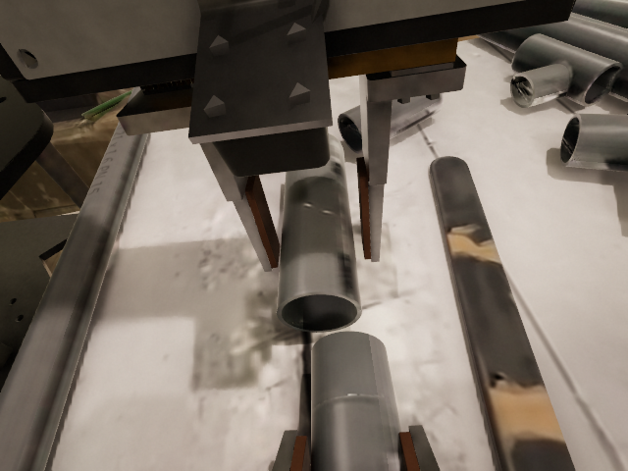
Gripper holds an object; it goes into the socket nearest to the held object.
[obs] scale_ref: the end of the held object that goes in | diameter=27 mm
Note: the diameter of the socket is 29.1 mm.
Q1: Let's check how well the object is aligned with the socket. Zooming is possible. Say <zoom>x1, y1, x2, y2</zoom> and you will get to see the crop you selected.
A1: <zoom>250, 211, 510, 471</zoom>
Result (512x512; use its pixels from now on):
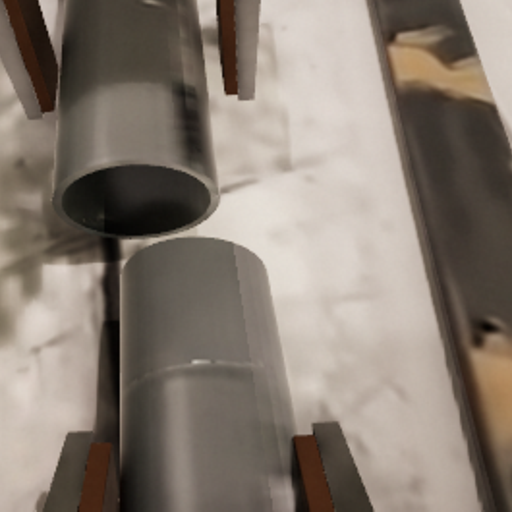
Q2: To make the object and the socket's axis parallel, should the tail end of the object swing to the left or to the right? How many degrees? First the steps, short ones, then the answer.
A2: Leading end at [193, 280]
30 mm back along its center line: [204, 462]
If it were straight, that would be at [209, 472]
The difference has a component of 5.5 px to the left
At about 6.64 px/mm, that's 5.5 / 6.64 = 0.8 mm
Its tail end leans asin(0.8 / 30) = 2° that way, so its leading end points to the right
Answer: 2 degrees right
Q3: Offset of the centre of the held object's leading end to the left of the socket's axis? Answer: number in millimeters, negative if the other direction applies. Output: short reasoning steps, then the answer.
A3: Leading end at [193, 280], socket at [135, 201]
Gap along the axis ≈ 15.5 mm
Pushed straight in, it lands at [187, 202]
Its miss has a component of 51.6 px to the right
Scale that way ≈ 5.08 px/mm
Offset = 51.6 / 5.08 = 10.2 mm
Answer: -10.2
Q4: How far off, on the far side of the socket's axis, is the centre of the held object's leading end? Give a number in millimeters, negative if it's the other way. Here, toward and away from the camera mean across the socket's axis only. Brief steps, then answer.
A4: Leading end at [193, 280], socket at [135, 201]
Gap along the axis ≈ 15.5 mm
Pushed straight in, it lands at [187, 202]
Its miss has a component of 4.1 px further from the camera
Scale that way ≈ 2.37 px/mm
Offset = 4.1 / 2.37 = 1.7 mm
Answer: 1.7
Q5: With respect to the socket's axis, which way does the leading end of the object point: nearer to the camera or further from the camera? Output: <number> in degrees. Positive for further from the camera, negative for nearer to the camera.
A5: 11
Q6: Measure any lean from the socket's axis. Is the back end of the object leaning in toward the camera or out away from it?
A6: toward
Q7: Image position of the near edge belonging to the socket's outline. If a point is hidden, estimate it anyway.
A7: [131, 162]
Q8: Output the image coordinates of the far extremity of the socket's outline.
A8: [139, 233]
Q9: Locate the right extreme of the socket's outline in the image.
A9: [211, 197]
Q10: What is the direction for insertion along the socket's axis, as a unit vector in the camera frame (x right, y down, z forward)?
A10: [-0.01, -0.77, 0.64]
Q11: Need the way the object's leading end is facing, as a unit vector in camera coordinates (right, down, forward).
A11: [0.03, -0.63, 0.78]
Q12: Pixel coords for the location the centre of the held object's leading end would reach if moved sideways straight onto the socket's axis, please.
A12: [137, 278]
